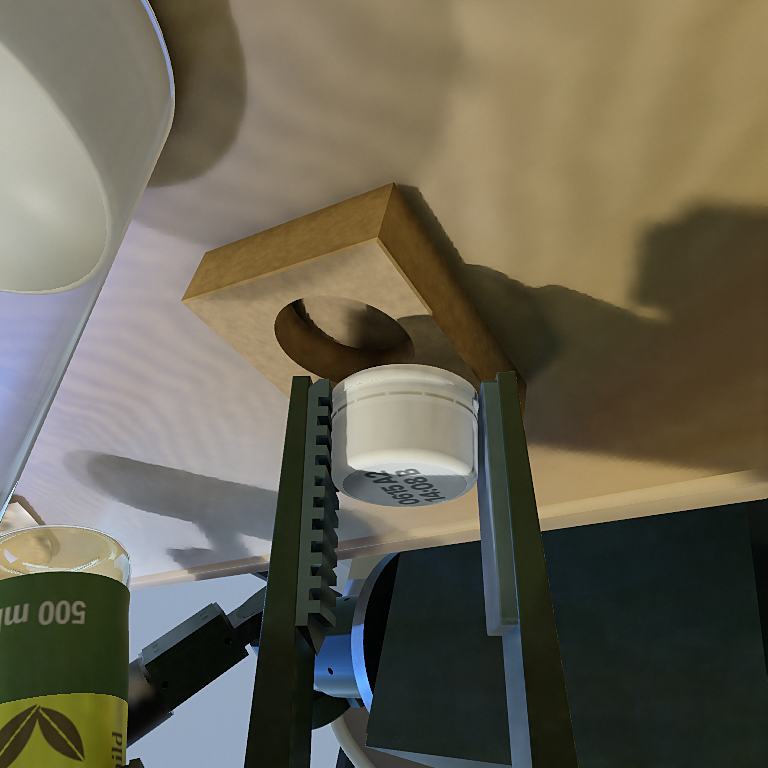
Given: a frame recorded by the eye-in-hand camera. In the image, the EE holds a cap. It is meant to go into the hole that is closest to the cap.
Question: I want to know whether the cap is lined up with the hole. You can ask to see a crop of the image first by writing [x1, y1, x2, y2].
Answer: [150, 170, 600, 620]
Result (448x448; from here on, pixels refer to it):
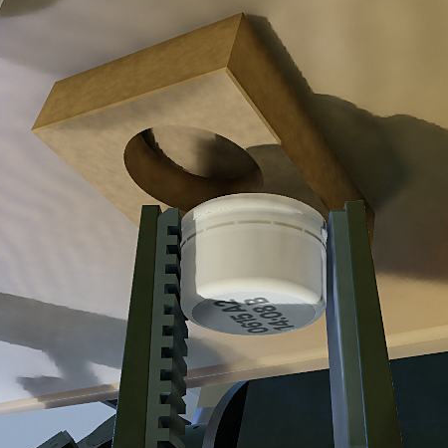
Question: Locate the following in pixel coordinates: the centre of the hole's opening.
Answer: (193, 174)
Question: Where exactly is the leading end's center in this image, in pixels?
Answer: (252, 228)
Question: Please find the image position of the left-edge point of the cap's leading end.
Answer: (178, 222)
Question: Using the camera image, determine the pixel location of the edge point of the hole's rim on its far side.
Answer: (186, 211)
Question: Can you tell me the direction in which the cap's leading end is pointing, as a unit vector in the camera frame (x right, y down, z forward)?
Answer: [0.01, -0.87, 0.49]
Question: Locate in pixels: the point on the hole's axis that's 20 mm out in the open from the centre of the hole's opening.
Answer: (171, 247)
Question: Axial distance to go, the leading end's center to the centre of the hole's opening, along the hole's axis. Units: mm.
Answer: 12 mm
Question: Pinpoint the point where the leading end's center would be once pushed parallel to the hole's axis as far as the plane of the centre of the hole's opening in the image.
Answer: (261, 185)
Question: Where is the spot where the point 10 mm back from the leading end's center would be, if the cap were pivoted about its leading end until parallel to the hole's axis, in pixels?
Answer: (243, 268)
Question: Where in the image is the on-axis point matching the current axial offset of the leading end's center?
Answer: (180, 216)
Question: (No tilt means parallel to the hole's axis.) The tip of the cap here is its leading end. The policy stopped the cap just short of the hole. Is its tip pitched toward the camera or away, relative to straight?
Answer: Its tip is pitched toward the camera.
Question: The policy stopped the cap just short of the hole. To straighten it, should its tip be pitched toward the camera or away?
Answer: Its tip should be pitched away from the camera.
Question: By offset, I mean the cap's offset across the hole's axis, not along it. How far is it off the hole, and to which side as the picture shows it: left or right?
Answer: 16 mm to the right
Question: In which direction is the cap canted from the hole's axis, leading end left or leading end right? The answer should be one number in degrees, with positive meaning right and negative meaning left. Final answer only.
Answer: -11
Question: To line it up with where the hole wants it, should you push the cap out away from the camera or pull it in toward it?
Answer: Push out
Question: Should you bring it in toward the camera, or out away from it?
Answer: Out away from it
